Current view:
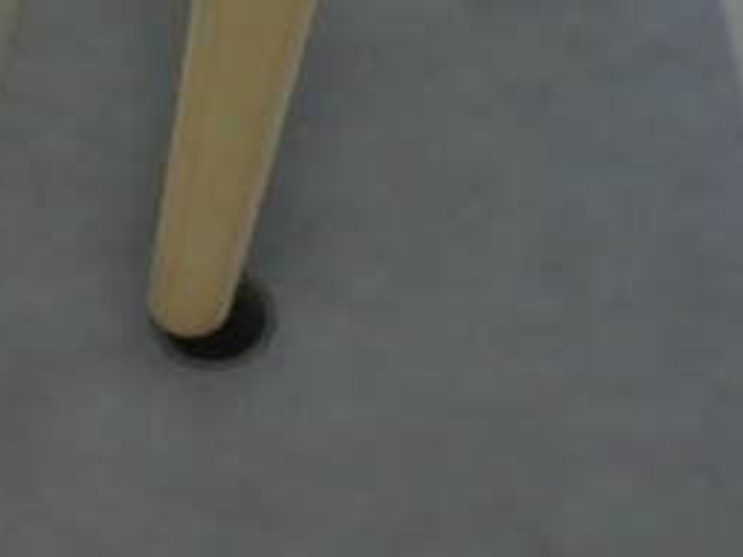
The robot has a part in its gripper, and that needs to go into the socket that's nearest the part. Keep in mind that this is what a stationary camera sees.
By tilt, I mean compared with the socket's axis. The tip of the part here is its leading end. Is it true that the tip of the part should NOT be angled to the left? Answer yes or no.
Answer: yes
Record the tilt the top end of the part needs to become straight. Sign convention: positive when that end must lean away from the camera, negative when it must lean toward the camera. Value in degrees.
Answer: 8°
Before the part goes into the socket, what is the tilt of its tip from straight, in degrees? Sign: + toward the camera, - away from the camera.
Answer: -8°
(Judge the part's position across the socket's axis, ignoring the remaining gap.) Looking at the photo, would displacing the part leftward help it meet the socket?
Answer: No
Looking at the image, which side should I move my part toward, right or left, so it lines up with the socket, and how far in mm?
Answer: Right, 2 mm
